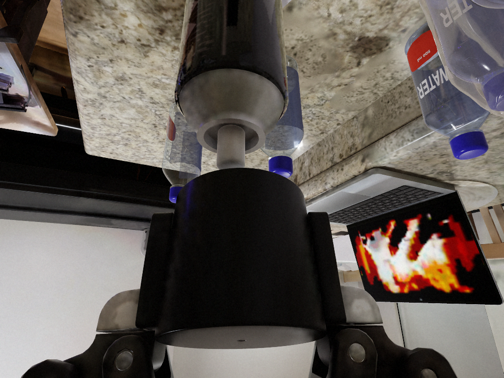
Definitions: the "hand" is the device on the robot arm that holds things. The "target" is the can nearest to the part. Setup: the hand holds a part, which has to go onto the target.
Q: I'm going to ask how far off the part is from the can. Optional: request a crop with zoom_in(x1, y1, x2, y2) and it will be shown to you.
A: zoom_in(170, 140, 350, 320)
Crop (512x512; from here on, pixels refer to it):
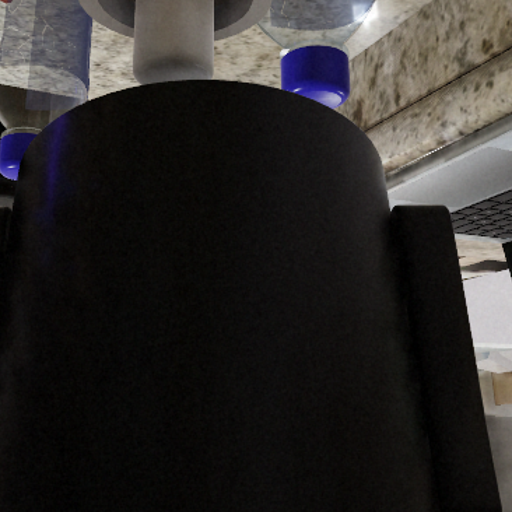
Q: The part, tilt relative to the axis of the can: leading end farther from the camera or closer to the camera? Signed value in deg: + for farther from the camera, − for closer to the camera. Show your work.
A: If it were straight, the part would be seen about 73° from end-on
It's seen about 58° from end-on
Its back end leans 73 - 58 = 15° closer to the camera, so its leading end points farther from the camera
=> 15
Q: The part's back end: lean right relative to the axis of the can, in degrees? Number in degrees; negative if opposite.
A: 0
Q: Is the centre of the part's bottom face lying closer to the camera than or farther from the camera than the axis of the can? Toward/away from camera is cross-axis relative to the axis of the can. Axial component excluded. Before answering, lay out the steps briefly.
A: Leading end at (202, 194), can at (173, 80)
Gap along the axis ≈ 16.5 mm
Pushed straight on, it lands at (203, 90)
Its miss has a component of 9.0 px farther from the camera
Scale that way ≈ 2.87 px/mm
Offset = 9.0 / 2.87 = 3.1 mm
=> Farther
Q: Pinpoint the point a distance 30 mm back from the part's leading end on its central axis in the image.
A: (204, 406)
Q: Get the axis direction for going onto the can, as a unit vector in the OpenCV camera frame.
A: [-0.01, -0.93, 0.36]
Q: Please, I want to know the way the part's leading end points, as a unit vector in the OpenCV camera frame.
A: [-0.03, -0.81, 0.59]
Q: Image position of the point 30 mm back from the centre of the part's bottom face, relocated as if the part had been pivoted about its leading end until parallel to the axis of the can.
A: (201, 416)
